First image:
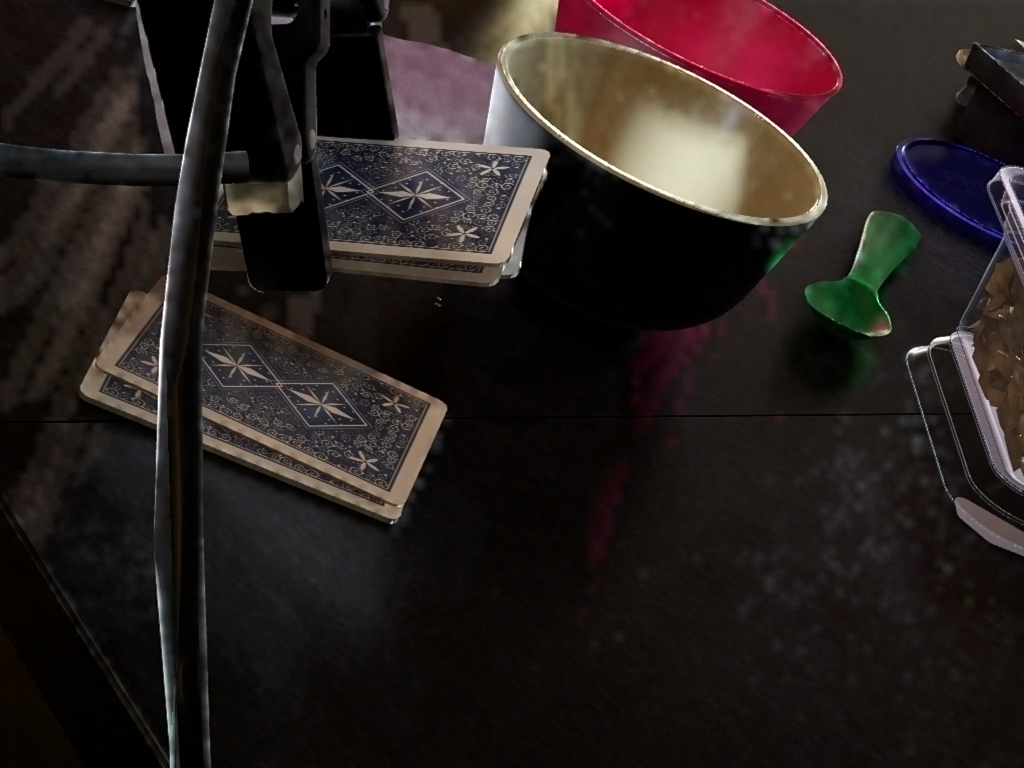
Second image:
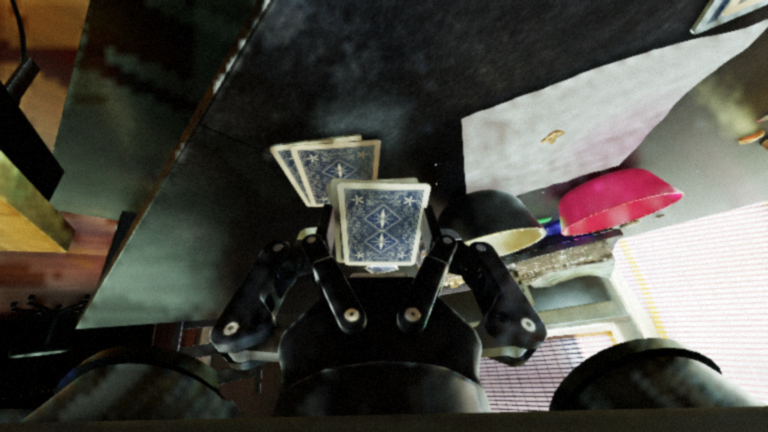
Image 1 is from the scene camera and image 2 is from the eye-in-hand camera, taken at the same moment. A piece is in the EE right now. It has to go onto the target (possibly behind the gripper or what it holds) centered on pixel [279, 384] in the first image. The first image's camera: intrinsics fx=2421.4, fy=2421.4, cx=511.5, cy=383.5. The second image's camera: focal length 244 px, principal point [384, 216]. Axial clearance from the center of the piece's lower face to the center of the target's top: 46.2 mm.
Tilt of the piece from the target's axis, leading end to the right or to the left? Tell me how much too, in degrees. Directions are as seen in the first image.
23° right

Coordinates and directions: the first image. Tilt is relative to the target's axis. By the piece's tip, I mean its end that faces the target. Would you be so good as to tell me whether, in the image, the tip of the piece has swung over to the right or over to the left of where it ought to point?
It has swung 23° over to the right.

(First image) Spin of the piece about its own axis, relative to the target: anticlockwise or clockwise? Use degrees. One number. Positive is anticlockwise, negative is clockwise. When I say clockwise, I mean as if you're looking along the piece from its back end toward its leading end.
+1

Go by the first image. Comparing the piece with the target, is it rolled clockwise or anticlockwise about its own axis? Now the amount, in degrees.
1° anticlockwise

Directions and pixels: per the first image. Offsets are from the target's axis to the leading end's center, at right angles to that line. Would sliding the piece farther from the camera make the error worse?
Yes

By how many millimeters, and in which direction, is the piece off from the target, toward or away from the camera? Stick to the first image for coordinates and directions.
24 mm away from the camera

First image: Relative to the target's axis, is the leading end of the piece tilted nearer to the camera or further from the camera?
further

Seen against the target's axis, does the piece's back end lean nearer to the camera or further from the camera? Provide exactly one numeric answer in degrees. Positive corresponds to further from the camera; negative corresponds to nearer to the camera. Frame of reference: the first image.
-8
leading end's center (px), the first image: [367, 215]
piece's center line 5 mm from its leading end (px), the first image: [366, 199]
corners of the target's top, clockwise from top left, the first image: [164, 271], [451, 403], [403, 508], [90, 364]
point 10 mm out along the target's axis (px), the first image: [291, 355]
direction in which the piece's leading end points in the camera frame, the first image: [0.03, 0.83, 0.56]
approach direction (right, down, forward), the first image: [-0.39, 0.80, 0.45]
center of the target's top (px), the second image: [341, 179]
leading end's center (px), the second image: [376, 226]
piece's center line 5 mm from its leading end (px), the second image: [376, 230]
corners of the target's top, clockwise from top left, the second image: [288, 146], [381, 139], [375, 201], [312, 207]
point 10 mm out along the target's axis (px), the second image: [342, 189]
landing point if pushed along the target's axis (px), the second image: [368, 178]
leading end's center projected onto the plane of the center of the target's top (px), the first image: [308, 352]

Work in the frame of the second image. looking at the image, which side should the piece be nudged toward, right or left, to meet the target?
left
